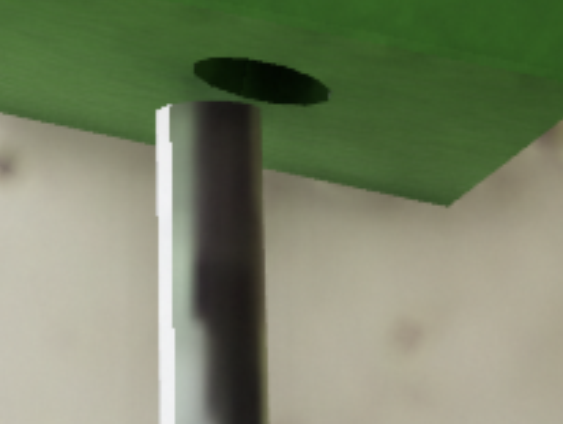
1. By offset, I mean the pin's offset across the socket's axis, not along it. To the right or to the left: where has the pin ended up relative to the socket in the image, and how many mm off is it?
To the left, 3.8 mm
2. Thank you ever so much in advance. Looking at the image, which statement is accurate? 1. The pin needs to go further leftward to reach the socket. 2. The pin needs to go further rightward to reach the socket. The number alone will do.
2
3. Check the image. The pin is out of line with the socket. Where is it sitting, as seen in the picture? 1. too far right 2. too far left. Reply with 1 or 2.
2
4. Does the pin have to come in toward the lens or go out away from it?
in
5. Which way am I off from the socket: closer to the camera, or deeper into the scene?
Deeper into the scene.
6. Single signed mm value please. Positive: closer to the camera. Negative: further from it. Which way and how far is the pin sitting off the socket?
-4.7
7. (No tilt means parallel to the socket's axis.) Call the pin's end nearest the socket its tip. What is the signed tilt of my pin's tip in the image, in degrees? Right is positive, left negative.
-13°
